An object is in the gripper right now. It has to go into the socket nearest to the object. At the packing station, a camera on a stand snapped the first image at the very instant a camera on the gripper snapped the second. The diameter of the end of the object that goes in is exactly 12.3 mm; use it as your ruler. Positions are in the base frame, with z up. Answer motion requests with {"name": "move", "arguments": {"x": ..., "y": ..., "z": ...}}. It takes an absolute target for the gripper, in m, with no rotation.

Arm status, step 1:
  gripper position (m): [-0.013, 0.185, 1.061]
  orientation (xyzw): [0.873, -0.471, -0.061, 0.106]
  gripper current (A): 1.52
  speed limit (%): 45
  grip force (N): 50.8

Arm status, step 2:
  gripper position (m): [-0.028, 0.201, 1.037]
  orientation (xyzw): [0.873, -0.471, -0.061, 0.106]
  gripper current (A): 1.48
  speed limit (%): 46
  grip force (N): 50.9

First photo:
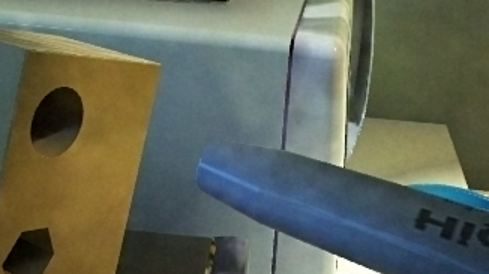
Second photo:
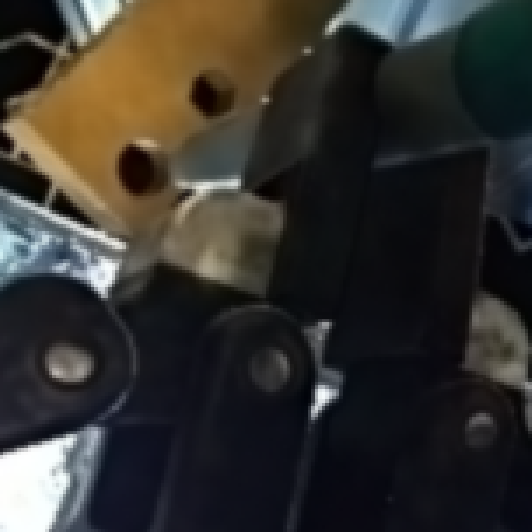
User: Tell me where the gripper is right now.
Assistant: [-0.028, 0.201, 1.037]
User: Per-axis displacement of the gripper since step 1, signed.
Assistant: [-0.015, 0.016, -0.024]
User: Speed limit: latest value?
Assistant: 46%
